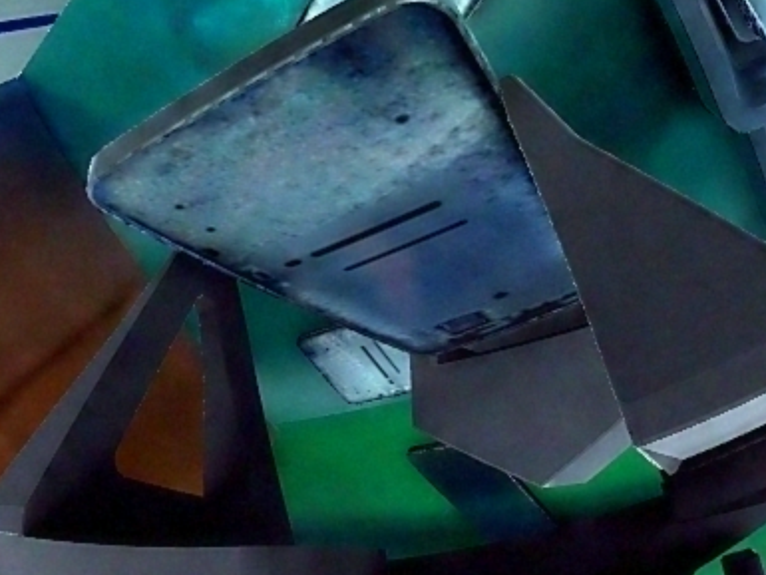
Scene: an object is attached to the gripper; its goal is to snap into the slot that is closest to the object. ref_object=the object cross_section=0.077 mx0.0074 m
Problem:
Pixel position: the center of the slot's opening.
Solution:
x=522, y=329

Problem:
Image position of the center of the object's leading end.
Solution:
x=510, y=321

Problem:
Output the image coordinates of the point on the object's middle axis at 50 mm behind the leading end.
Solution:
x=466, y=287

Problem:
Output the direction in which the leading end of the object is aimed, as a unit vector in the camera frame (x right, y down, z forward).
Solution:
[0.46, 0.48, 0.75]

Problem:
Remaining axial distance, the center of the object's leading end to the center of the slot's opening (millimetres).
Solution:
8.3 mm

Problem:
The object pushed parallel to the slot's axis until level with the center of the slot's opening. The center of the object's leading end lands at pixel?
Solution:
x=519, y=325

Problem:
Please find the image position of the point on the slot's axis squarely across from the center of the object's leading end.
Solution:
x=514, y=325

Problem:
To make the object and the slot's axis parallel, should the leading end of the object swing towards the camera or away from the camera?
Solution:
towards

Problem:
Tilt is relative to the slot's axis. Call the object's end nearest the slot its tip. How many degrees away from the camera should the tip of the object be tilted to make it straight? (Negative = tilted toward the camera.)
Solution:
-9.0°

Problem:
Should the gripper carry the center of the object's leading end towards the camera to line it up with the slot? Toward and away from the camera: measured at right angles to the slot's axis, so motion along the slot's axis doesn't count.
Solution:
yes

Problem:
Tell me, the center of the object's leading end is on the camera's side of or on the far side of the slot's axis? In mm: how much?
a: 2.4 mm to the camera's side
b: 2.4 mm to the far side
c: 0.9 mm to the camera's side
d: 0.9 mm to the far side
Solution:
b

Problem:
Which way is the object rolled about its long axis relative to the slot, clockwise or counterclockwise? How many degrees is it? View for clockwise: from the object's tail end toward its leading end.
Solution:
counterclockwise, 7.9°

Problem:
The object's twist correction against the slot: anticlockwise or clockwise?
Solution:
The twist correction is clockwise.
